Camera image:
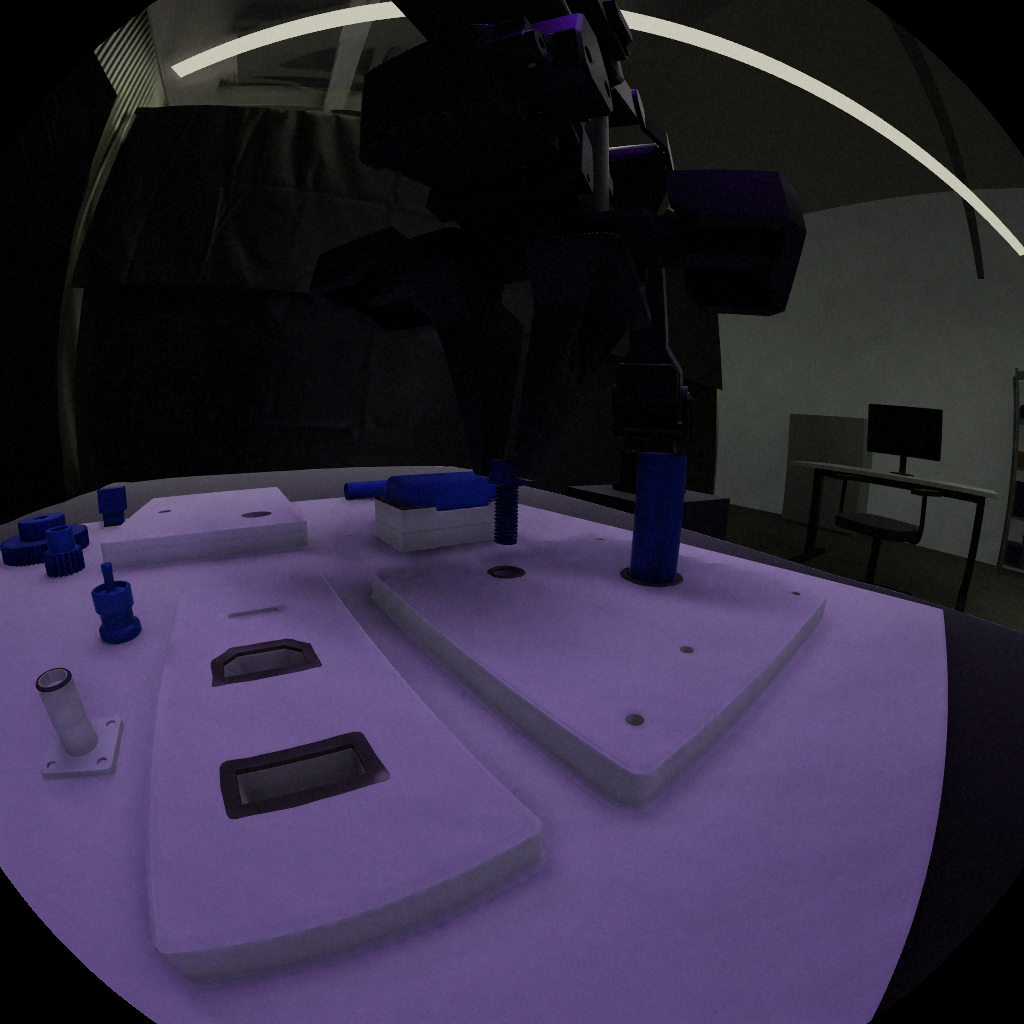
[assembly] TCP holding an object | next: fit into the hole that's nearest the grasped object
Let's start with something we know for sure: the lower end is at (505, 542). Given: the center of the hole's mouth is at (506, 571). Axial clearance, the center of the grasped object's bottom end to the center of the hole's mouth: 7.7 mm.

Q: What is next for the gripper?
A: Shift the object 9 mm toward the viewer. Then guide it straight in.

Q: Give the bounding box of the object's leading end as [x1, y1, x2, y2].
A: [493, 539, 517, 545]

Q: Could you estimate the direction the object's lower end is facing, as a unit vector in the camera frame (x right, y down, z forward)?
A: [-0.05, 0.98, 0.17]

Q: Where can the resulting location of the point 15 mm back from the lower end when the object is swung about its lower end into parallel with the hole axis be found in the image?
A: (506, 500)

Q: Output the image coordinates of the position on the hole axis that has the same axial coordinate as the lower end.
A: (506, 549)

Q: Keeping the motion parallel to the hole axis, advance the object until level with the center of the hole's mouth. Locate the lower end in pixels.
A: (505, 563)
